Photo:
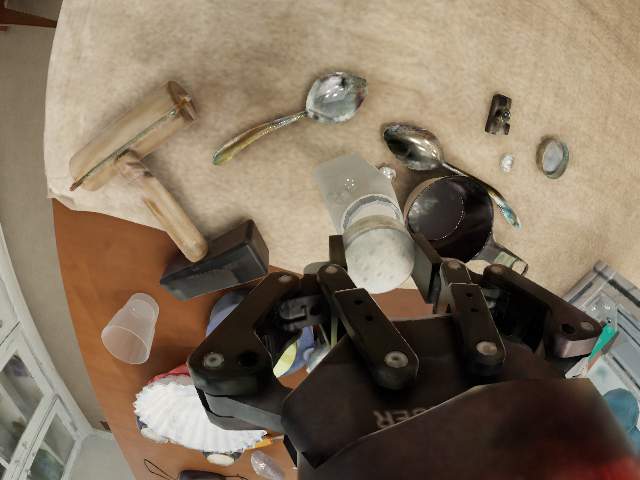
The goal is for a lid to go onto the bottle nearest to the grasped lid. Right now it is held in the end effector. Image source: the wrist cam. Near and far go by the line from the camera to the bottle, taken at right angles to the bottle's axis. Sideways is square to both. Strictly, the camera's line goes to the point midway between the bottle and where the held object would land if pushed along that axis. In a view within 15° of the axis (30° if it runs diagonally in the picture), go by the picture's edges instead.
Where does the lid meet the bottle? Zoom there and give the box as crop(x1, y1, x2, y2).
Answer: crop(320, 180, 450, 310)
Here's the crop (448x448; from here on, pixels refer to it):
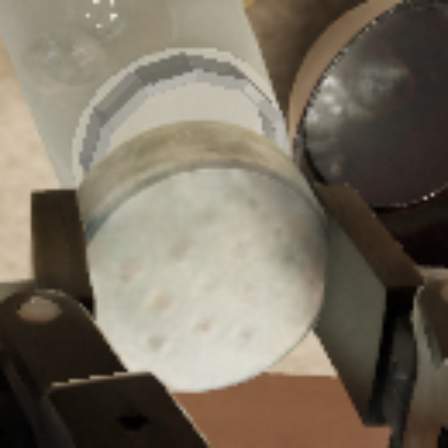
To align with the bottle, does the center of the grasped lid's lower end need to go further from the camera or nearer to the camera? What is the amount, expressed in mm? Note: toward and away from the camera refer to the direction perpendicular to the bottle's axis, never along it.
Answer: nearer, 3 mm
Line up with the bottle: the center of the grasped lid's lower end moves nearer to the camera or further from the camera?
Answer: nearer
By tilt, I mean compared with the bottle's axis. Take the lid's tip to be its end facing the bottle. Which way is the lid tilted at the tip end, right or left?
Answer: Right
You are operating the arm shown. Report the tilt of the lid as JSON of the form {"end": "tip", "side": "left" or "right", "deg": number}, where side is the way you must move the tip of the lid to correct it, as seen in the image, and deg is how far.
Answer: {"end": "tip", "side": "left", "deg": 5}
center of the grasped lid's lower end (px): (187, 233)
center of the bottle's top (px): (193, 171)
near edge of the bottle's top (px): (144, 87)
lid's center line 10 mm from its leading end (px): (198, 266)
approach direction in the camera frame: [-0.10, -0.44, 0.89]
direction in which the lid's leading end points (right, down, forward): [-0.02, -0.48, 0.88]
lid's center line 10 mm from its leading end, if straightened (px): (203, 263)
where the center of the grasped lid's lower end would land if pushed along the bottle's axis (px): (171, 203)
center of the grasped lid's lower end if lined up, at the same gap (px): (210, 199)
